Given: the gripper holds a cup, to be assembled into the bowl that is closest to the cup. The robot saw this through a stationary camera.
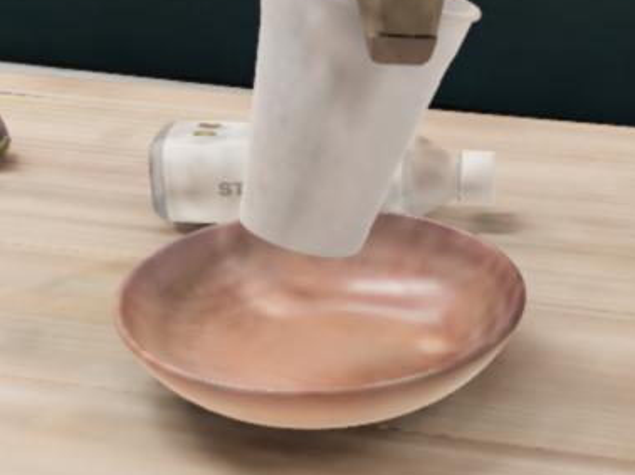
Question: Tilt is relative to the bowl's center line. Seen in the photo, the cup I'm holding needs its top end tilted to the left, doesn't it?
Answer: Yes
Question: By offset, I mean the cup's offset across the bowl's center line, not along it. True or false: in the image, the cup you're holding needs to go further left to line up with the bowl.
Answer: False
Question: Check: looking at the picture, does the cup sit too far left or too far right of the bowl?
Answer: Too far left
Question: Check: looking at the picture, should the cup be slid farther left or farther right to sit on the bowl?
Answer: Farther right
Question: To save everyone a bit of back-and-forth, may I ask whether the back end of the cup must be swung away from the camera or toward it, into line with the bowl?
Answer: Toward
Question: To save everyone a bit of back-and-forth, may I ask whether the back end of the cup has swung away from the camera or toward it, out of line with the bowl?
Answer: Away
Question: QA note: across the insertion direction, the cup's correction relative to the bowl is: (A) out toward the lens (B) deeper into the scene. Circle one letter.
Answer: B
